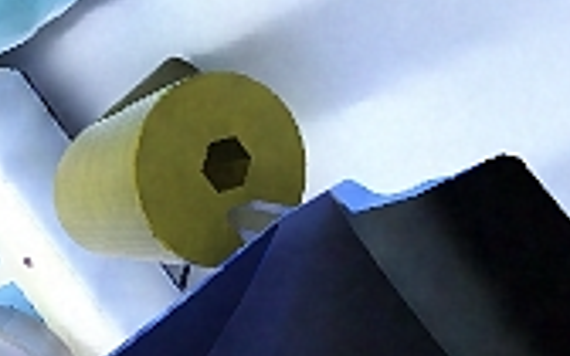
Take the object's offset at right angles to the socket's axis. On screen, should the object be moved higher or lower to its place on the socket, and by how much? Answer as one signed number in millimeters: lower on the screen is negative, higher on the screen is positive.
+7.6 mm

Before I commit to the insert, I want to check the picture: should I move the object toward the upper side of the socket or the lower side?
Move it toward the upper side in the picture.

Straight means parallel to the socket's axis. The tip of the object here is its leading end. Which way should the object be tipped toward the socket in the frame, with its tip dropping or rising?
dropping
